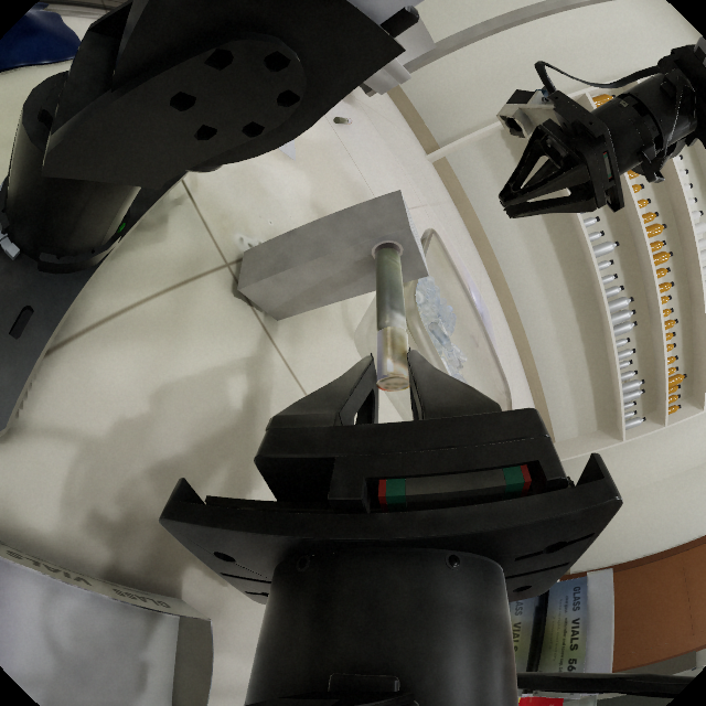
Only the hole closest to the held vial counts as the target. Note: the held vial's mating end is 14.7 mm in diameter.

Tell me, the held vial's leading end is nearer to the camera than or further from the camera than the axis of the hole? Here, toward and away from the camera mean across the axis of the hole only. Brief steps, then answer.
Leading end at (387, 255), hole at (387, 251)
Gap along the axis ≈ 1.3 mm
Pushed straight in, it lands at (387, 254)
Its miss has a component of 2.6 px further from the camera
Scale that way ≈ 1.14 px/mm
Offset = 2.6 / 1.14 = 2.3 mm
Answer: further

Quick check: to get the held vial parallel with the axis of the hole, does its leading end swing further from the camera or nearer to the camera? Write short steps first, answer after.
If it were straight, the held vial would be seen about 48° from end-on
It's seen about 42° from end-on
Its rear end leans 48 - 42 = 6° nearer to the camera, so its leading end points further from the camera
Answer: nearer

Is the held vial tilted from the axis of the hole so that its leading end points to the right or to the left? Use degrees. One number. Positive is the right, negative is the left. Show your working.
Leading end at (387, 255)
50 mm back along its center line: (391, 325)
If it were straight, that would be at (398, 330)
The difference has a component of 6.4 px to the left
At about 2.01 px/mm, that's 6.4 / 2.01 = 3.2 mm
Its rear end leans asin(3.2 / 50) = 4° that way, so its leading end points to the right
Answer: 4

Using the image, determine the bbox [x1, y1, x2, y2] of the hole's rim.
[374, 242, 400, 260]

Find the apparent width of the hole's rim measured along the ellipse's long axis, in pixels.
26 px

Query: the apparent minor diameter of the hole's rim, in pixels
17 px

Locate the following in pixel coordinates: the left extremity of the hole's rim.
(374, 253)

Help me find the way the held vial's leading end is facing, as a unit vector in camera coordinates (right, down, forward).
[0.03, -0.86, 0.51]

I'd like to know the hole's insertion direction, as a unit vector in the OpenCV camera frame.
[-0.06, -0.90, 0.43]
